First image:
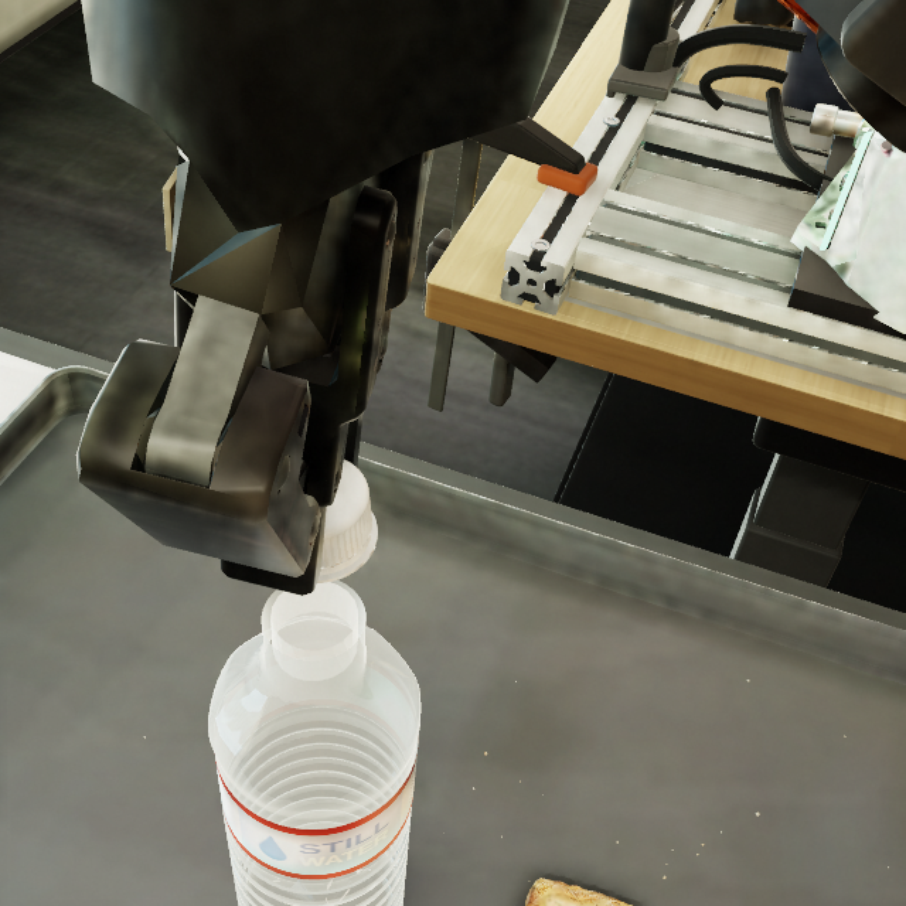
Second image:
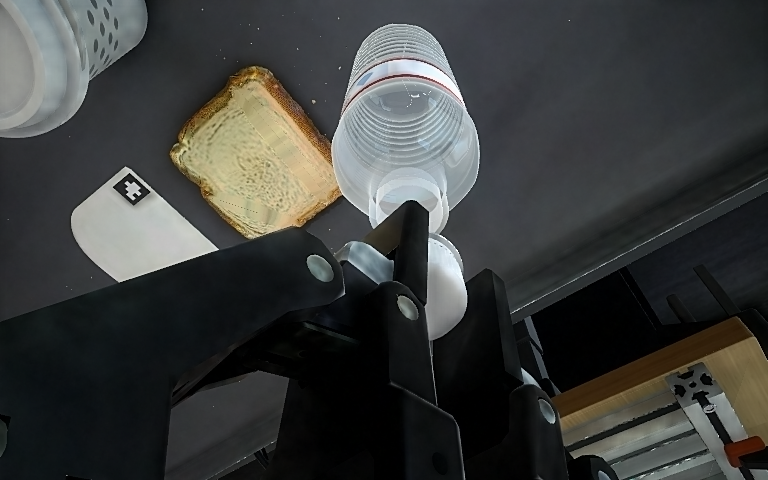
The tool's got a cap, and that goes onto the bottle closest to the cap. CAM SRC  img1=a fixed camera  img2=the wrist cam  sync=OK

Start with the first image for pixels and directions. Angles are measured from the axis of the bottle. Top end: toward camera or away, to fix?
away

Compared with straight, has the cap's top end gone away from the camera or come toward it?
Toward

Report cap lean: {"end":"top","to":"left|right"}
{"end":"top","to":"left"}

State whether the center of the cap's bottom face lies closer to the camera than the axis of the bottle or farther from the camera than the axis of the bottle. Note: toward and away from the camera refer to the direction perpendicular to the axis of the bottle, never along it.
Farther

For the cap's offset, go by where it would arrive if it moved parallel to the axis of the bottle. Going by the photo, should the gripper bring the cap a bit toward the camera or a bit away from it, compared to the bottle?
A bit toward the camera, 1 mm.
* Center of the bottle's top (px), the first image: [314, 613]
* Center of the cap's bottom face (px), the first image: [320, 537]
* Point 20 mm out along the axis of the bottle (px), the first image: [313, 563]
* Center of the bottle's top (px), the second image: [409, 215]
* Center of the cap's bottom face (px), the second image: [414, 272]
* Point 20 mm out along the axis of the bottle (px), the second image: [412, 249]
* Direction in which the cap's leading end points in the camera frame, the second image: [-0.01, -0.45, 0.89]
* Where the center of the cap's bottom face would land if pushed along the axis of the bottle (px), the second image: [410, 221]
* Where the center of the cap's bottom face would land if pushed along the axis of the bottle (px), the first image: [321, 609]

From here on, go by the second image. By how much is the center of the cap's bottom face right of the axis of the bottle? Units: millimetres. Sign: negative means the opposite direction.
0

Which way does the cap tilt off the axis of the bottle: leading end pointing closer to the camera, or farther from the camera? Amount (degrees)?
Farther, 6 deg

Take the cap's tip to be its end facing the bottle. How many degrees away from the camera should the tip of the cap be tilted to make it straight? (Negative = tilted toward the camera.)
-6°
